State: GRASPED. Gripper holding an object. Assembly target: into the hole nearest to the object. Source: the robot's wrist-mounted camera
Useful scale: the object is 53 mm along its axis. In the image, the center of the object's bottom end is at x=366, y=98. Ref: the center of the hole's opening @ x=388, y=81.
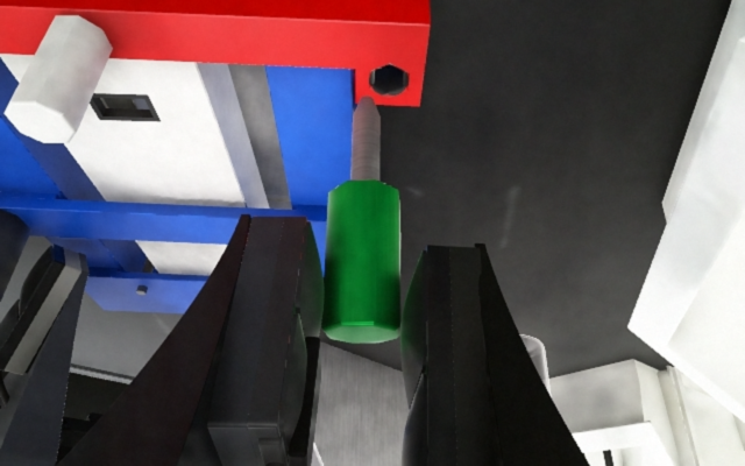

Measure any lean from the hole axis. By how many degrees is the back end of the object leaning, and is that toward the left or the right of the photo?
2°, toward the right.

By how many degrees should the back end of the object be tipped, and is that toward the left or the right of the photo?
2°, toward the left.

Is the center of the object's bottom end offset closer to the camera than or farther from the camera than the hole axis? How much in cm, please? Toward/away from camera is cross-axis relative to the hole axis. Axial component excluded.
0.28 cm closer

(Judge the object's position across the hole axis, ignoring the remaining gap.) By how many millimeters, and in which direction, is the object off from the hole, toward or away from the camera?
2.8 mm toward the camera

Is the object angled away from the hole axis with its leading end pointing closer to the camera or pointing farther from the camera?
Closer

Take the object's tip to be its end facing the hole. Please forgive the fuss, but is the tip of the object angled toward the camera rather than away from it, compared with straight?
Yes

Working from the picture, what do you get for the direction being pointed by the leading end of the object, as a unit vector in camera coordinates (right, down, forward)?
[0.01, -0.91, 0.41]

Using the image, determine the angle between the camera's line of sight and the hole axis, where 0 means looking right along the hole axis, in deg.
43

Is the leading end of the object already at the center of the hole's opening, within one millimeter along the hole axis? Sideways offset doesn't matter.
No

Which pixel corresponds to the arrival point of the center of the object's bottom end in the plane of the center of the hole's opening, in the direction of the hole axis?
x=368, y=71
